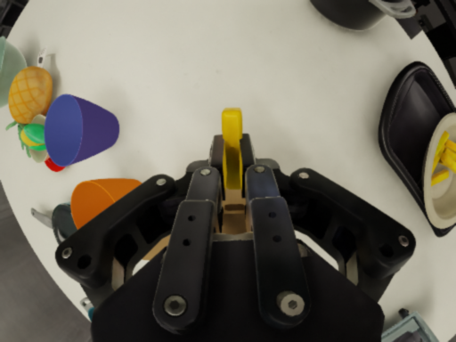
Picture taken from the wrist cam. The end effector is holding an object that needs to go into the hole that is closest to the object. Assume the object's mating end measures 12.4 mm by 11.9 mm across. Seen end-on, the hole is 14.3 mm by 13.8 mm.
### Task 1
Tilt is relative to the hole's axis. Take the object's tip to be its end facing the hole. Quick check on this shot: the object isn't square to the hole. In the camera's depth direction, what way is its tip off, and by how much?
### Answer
Away from the camera, 22°

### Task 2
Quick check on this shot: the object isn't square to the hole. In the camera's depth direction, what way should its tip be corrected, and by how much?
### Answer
Toward the camera, 22°
